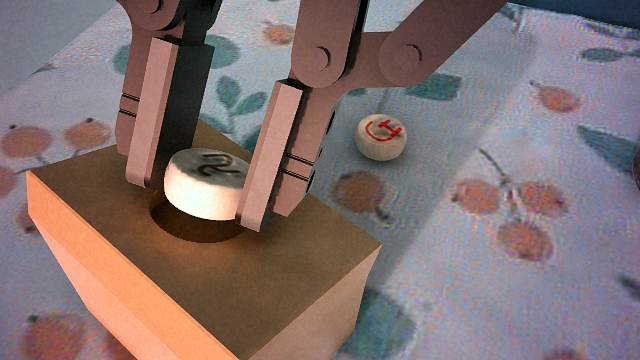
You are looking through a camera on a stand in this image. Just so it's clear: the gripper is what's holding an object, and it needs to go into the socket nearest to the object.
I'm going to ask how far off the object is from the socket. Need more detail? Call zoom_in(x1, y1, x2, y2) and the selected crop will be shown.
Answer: zoom_in(110, 120, 290, 300)
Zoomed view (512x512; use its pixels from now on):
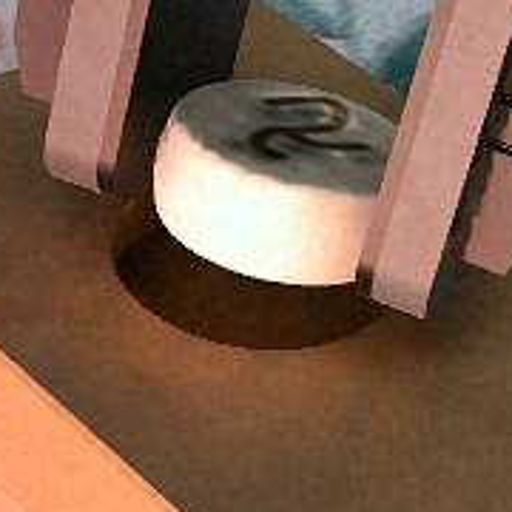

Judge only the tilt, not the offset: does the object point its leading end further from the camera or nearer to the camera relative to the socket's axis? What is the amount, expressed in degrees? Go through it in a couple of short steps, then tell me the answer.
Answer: If it were straight, the object would be seen about 52° from end-on
It's seen about 62° from end-on
Its tail end leans 62 - 52 = 10° further from the camera, so its leading end points nearer to the camera
Answer: Nearer, 10°

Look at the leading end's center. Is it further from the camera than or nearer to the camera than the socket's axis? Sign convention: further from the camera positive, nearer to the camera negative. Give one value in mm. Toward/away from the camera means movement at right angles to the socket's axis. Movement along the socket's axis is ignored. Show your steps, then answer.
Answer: Leading end at (279, 224), socket at (258, 251)
Gap along the axis ≈ 2.8 mm
Pushed straight in, it lands at (274, 247)
Its miss has a component of 7.2 px further from the camera
Scale that way ≈ 6.61 px/mm
Offset = 7.2 / 6.61 = 1.1 mm
Answer: 1.1
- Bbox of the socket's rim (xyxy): [110, 166, 398, 349]
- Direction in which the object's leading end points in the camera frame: [-0.29, 0.88, 0.38]
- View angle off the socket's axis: 51°
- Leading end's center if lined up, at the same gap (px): (262, 229)
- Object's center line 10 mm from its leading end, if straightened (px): (295, 139)
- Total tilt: 10°
